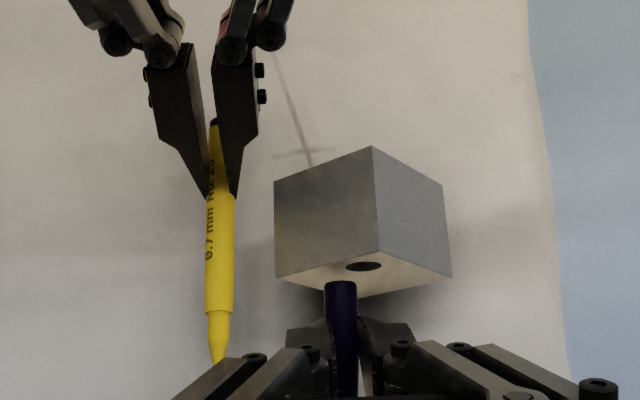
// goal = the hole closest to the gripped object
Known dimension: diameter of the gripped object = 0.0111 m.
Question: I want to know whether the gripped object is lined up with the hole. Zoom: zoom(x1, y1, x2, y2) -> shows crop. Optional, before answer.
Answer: zoom(260, 230, 430, 400)
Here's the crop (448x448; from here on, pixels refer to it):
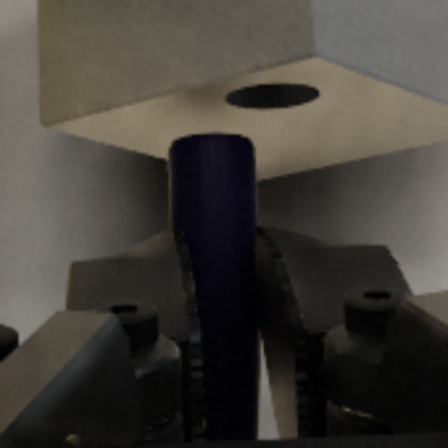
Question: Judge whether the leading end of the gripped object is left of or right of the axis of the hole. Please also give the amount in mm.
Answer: Left, 8.2 mm
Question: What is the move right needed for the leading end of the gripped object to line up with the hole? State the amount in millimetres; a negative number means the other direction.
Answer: 8.2
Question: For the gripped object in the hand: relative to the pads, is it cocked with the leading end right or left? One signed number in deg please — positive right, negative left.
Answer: 1
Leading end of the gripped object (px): (210, 142)
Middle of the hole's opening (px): (272, 96)
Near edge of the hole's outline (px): (272, 83)
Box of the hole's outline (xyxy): [225, 83, 320, 109]
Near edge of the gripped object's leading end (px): (209, 132)
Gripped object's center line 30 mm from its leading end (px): (221, 383)
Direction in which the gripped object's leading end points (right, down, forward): [-0.03, -0.94, 0.35]
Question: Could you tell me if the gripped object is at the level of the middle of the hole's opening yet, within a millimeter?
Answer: No
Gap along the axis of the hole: 4.9 mm
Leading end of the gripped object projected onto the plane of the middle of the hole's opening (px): (208, 105)
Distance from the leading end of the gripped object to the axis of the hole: 8.5 mm
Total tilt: 1 deg
